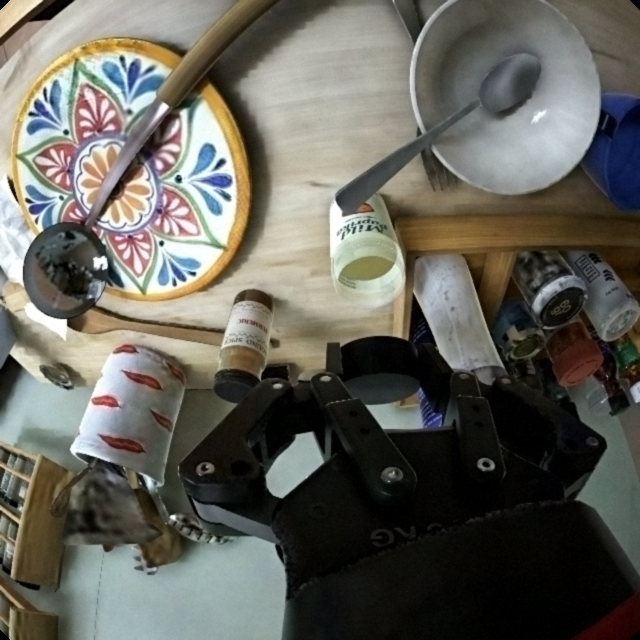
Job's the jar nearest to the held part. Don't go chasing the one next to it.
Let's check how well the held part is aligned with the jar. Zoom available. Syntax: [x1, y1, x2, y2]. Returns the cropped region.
[250, 180, 460, 390]
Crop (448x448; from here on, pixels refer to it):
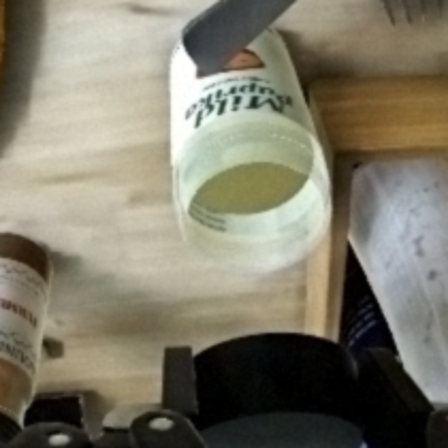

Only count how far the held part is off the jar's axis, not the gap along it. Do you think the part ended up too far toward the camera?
No

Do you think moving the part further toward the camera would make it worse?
No

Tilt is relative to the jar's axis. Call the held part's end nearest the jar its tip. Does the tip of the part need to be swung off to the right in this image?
No.

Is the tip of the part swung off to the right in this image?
Yes.

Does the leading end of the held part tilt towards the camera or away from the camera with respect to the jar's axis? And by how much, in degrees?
towards, 7 deg
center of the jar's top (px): (256, 220)
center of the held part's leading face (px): (267, 379)
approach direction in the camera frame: [0.02, -0.74, 0.67]

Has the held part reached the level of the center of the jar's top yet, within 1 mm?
no
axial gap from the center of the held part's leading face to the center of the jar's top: 37.0 mm
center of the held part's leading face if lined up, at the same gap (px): (271, 319)
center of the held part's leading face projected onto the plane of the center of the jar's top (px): (255, 281)
